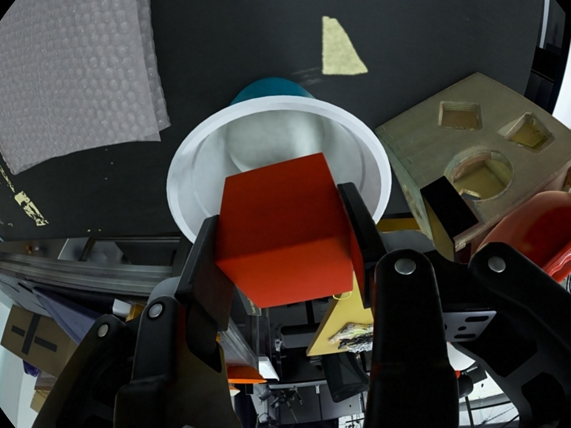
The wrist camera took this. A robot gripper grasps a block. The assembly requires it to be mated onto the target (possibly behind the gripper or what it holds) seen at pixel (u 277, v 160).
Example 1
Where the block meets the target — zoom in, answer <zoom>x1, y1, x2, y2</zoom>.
<zoom>170, 100, 410, 340</zoom>
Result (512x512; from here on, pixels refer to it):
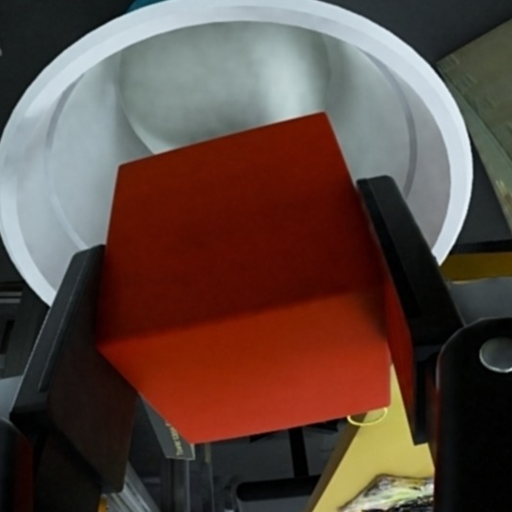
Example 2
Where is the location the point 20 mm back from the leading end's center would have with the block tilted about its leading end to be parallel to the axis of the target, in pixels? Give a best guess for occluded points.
(252, 278)
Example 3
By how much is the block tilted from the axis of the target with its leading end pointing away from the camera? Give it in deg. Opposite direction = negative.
-1
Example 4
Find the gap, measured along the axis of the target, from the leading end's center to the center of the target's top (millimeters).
29.0
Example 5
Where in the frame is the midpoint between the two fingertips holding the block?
(240, 255)
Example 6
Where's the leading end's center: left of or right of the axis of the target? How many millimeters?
2.0 mm right
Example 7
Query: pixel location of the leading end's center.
(245, 211)
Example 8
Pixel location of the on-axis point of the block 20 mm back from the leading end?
(253, 279)
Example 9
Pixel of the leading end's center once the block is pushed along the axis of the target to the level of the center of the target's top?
(237, 141)
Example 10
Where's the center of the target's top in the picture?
(228, 129)
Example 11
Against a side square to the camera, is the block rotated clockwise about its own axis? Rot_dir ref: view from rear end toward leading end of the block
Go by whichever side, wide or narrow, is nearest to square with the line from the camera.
no
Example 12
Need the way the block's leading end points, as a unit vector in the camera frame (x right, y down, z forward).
[-0.08, -0.72, 0.69]
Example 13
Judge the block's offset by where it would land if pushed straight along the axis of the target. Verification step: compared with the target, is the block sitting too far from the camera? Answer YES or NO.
YES
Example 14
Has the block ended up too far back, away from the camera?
Yes
